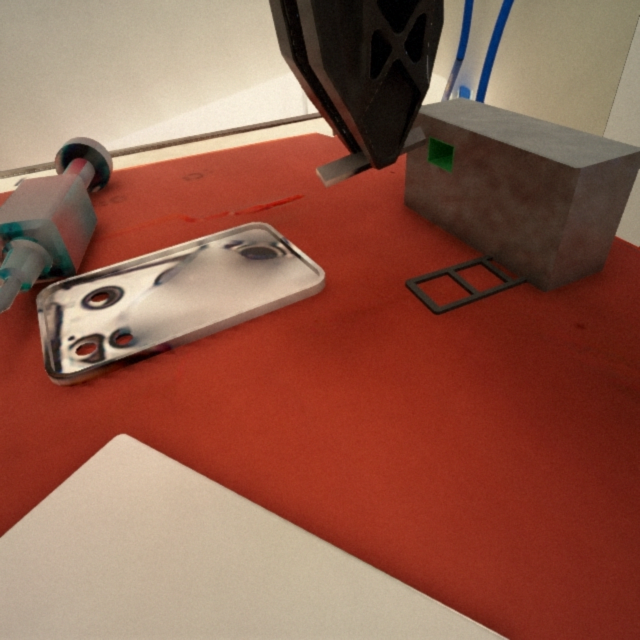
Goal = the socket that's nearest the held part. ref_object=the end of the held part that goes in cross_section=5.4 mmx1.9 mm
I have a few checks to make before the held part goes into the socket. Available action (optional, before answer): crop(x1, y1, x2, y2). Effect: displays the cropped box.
crop(310, 20, 510, 220)
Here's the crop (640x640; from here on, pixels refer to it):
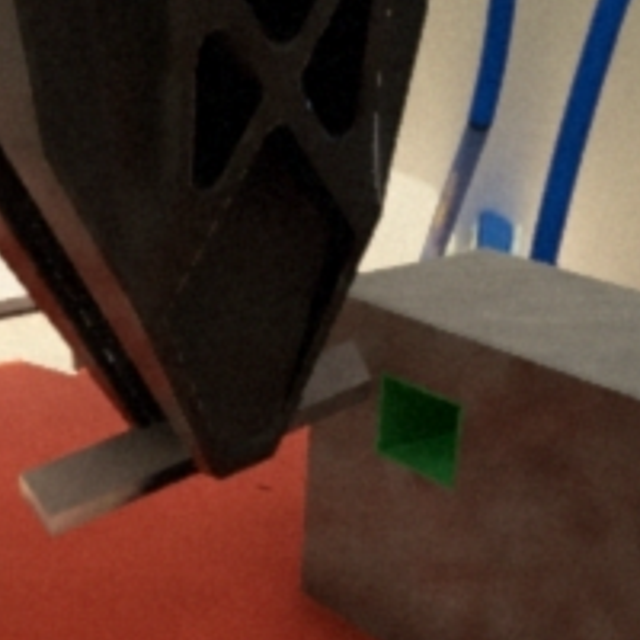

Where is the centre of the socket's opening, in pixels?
[417, 429]

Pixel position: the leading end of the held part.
[367, 364]

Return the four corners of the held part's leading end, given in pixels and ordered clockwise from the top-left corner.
[352, 339], [384, 368], [382, 388], [350, 360]

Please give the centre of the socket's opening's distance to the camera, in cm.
13.4 cm

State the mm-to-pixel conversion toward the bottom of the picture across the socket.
12.7

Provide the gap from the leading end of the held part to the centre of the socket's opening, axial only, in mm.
2.5 mm

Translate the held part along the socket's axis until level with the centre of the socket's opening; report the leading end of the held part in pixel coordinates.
[392, 358]

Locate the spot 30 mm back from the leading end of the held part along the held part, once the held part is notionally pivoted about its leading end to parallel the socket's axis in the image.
[37, 436]

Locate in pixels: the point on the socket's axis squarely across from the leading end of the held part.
[392, 435]

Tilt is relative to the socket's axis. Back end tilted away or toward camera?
away

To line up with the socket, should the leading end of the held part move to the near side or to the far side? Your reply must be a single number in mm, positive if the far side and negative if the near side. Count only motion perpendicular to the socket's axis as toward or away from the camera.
-2.0

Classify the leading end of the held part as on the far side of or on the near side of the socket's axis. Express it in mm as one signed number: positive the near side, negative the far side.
-2.0

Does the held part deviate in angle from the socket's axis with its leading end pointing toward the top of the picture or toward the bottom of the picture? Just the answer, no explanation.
Up

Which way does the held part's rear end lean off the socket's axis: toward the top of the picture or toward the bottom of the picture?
Down

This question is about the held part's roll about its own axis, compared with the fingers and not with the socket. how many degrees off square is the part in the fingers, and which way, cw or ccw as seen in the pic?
15° cw

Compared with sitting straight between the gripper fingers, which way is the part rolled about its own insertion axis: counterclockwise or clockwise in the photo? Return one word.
clockwise

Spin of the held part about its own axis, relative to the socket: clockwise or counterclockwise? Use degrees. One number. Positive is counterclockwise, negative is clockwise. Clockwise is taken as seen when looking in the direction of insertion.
-16

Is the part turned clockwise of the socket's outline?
Yes.

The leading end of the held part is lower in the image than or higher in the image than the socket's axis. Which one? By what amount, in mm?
Higher, 5.9 mm

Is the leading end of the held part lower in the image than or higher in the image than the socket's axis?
Higher
